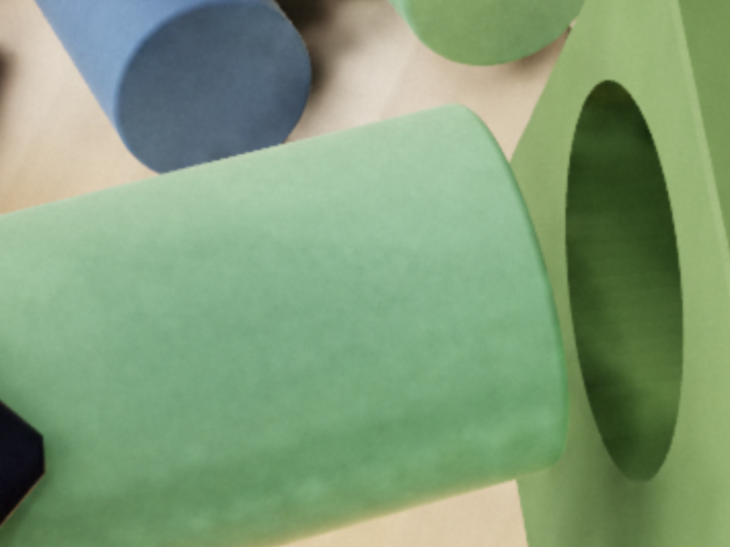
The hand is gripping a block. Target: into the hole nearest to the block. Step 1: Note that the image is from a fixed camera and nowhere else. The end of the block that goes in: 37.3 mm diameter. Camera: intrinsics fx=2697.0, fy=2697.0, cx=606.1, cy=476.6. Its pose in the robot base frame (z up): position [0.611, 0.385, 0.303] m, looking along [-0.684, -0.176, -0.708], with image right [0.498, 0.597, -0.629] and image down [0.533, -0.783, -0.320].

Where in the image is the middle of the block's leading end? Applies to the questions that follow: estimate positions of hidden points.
(506, 285)

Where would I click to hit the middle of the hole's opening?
(620, 283)

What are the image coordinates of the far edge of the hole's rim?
(568, 287)

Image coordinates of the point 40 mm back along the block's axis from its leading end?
(109, 389)

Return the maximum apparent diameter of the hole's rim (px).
403 px

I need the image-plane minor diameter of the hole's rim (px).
113 px

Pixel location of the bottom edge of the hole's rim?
(638, 483)

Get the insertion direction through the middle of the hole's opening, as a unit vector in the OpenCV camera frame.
[0.96, -0.10, 0.27]

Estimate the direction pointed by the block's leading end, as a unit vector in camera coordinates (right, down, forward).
[0.93, -0.26, 0.26]

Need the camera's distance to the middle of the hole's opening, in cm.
27.0 cm

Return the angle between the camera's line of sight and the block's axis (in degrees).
76 degrees

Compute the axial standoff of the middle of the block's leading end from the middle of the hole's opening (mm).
11.7 mm

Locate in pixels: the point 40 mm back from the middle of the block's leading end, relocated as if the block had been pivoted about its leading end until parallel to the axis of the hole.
(97, 321)

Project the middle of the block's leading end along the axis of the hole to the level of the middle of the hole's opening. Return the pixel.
(619, 276)

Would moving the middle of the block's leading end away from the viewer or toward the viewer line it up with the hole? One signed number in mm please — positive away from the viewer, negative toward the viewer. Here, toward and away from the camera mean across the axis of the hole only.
-0.1

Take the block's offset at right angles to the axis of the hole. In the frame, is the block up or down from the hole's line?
It's up from the line in the frame.

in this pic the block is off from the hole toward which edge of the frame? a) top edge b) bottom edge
a

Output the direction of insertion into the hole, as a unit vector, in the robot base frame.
[0.24, 0.61, -0.76]

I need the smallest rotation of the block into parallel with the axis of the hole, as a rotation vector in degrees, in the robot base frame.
[-7, -3, -5]

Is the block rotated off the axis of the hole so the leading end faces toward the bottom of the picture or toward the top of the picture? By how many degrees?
up, 9 degrees

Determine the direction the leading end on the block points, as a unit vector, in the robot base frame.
[0.15, 0.72, -0.68]
